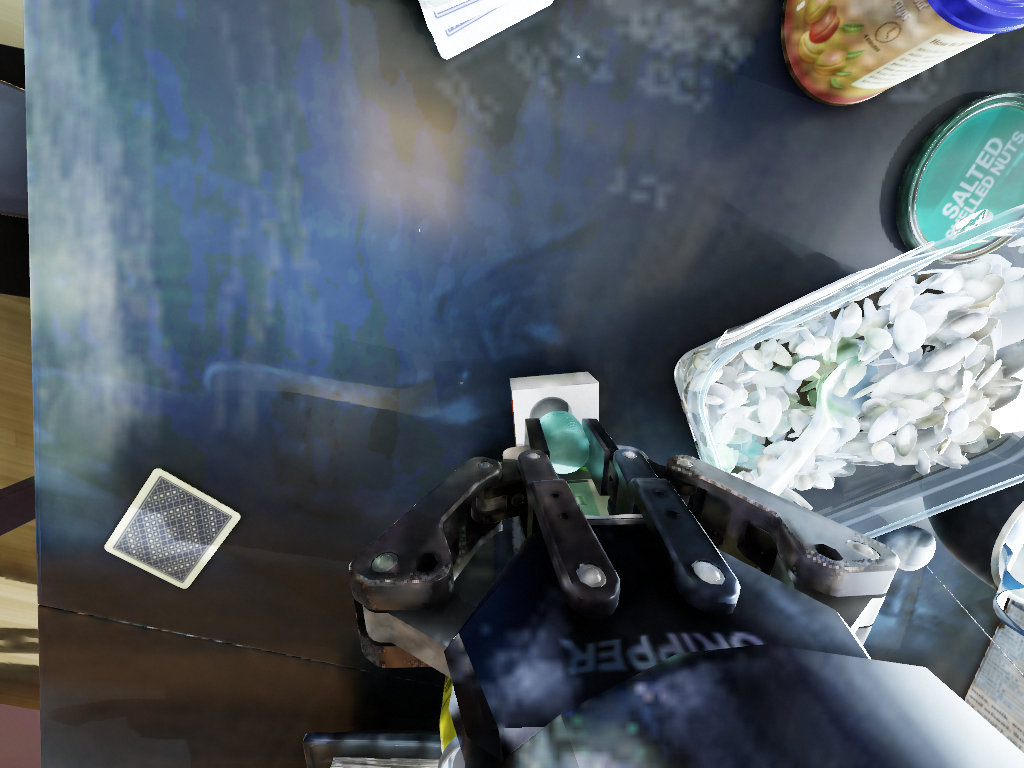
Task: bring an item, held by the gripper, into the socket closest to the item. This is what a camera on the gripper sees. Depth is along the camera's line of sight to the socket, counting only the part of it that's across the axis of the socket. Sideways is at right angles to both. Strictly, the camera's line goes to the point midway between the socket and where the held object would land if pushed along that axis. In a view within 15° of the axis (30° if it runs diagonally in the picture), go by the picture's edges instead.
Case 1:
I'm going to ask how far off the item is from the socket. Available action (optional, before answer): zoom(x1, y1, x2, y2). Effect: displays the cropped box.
zoom(510, 370, 610, 470)
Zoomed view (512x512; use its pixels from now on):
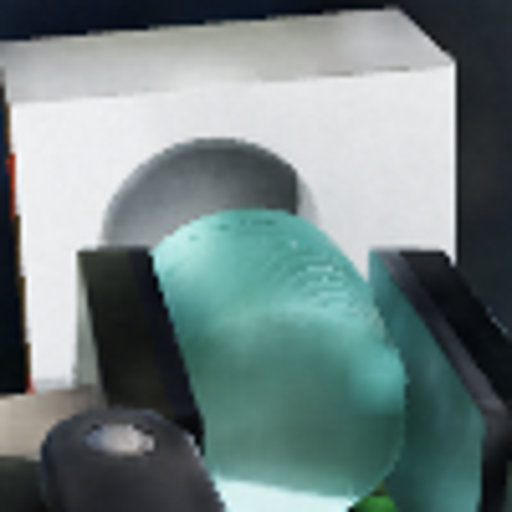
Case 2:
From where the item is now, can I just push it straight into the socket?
No. Tilt the item's tail end 2.3° right and 4.6° toward the camera, pivoting on its leading end. Shift the item 1.5 mm away from the camera. Then slide it straight in.
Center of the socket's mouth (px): (210, 243)
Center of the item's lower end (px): (243, 313)
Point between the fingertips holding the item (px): (249, 335)
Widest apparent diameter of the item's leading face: 238 px
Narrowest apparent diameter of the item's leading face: 204 px
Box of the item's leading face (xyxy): [126, 207, 361, 414]
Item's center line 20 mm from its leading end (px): (279, 421)
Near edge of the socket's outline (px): (170, 145)
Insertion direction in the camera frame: [-0.04, -0.29, 0.96]
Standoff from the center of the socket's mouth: 23.0 mm
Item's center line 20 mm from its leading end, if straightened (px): (281, 404)
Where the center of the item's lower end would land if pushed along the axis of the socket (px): (209, 231)
